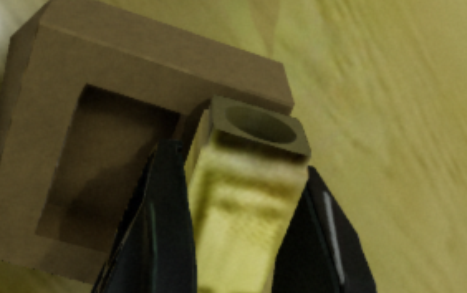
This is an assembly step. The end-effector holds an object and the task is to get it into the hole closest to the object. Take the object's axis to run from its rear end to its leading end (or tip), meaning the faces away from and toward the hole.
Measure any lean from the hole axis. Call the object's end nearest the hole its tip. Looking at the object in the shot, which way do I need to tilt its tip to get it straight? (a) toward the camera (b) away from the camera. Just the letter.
a
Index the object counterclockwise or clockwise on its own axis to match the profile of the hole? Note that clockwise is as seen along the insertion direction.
clockwise
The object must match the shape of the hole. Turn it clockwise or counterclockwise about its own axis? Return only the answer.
clockwise
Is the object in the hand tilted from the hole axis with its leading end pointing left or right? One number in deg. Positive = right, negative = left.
0
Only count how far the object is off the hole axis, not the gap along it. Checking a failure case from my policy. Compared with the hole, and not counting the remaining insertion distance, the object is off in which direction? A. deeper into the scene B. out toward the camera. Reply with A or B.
B
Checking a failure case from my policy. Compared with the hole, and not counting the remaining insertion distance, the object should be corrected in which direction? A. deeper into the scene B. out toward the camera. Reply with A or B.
A
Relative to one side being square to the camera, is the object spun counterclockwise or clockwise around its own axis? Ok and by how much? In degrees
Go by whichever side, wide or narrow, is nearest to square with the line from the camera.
clockwise, 24°
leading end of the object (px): (226, 184)
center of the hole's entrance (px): (108, 177)
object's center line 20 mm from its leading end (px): (231, 233)
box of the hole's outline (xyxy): [33, 82, 189, 261]
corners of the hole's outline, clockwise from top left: (82, 82), (189, 116), (131, 261), (33, 234)
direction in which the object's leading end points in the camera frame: [-0.05, -0.29, 0.96]
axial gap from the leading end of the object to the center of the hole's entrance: 4.2 mm
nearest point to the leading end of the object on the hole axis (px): (106, 187)
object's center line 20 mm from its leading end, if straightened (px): (230, 242)
